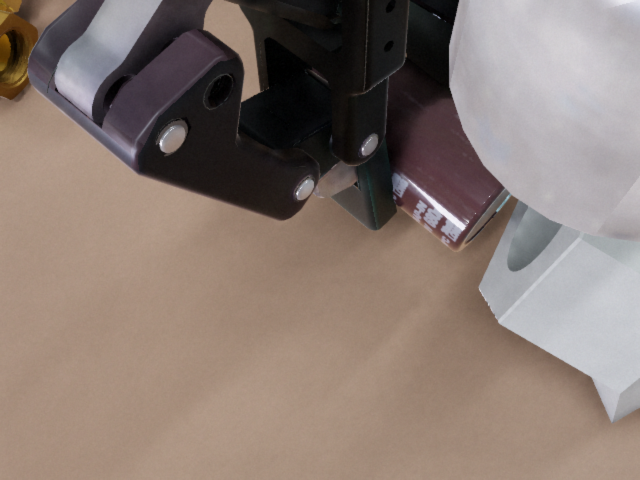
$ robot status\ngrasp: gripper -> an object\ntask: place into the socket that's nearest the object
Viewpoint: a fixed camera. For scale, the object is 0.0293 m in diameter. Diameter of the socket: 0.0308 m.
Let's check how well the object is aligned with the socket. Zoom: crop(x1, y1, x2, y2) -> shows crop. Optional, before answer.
crop(260, 0, 640, 380)
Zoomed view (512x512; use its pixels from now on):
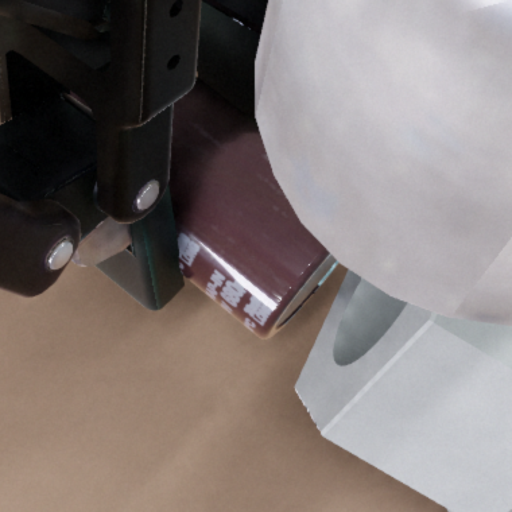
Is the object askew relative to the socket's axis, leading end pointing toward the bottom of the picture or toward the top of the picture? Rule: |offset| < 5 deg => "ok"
Down
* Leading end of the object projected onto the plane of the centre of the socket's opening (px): [355, 300]
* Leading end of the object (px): [318, 278]
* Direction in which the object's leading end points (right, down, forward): [0.74, 0.63, -0.21]
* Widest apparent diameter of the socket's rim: 186 px
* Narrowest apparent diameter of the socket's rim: 52 px
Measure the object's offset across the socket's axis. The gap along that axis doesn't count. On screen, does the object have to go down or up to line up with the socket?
Up
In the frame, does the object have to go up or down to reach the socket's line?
It has to go up in the frame.
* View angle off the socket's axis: 74.1 deg
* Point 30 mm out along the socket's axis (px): [232, 195]
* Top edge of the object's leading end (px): [372, 213]
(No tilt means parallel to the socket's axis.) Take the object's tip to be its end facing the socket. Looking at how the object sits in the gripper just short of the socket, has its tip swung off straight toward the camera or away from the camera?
Its tip has swung 18.3° toward the camera.
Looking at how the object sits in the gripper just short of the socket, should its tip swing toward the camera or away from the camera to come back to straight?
Its tip should swing 18.3° away from the camera.
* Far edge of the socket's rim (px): [364, 274]
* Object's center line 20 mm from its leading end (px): [231, 208]
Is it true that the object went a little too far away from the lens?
Yes
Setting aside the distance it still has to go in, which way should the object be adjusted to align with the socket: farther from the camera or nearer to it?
Nearer
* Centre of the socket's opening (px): [385, 286]
